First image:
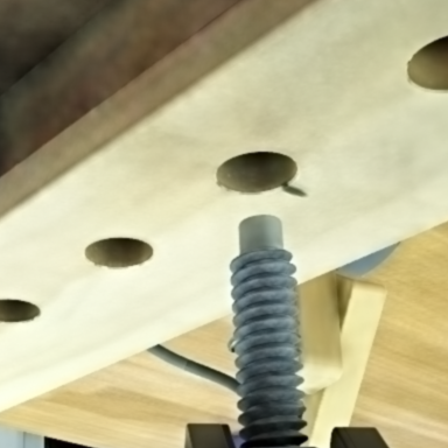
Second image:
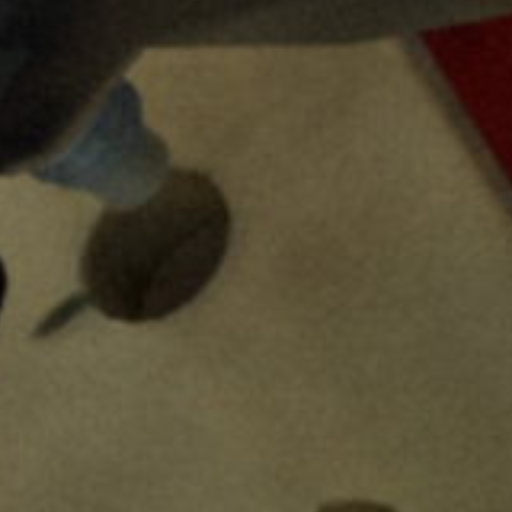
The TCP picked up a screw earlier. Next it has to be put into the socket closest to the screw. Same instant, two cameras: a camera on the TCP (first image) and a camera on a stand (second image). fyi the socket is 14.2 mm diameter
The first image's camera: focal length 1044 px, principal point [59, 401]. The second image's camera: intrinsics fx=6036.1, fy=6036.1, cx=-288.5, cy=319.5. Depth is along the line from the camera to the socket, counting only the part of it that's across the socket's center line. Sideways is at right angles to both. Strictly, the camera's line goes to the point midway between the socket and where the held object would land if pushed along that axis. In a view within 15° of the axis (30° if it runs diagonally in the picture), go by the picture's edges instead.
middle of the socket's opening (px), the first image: [256, 173]
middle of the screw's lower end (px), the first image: [259, 222]
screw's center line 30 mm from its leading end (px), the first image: [270, 391]
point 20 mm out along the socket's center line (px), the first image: [262, 275]
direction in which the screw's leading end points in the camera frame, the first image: [-0.01, -0.97, 0.25]
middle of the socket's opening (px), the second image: [154, 244]
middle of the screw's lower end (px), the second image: [136, 174]
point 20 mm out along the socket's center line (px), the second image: [32, 133]
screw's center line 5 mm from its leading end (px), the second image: [101, 146]
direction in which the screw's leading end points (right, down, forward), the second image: [0.61, 0.44, 0.66]
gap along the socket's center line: 12.8 mm
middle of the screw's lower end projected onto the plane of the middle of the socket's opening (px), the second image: [213, 245]
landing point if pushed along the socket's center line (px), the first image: [256, 156]
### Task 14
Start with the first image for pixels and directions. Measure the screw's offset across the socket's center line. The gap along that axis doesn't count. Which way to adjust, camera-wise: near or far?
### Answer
Far.
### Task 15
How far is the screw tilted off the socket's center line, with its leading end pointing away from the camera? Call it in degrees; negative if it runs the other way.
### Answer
-4
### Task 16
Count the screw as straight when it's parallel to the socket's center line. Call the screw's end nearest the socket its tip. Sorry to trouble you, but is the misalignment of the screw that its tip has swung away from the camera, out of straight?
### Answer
No
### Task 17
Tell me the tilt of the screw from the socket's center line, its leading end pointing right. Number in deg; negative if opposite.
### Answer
0
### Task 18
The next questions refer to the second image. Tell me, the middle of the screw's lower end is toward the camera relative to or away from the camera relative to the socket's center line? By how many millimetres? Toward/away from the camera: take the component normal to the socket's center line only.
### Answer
toward, 4.9 mm
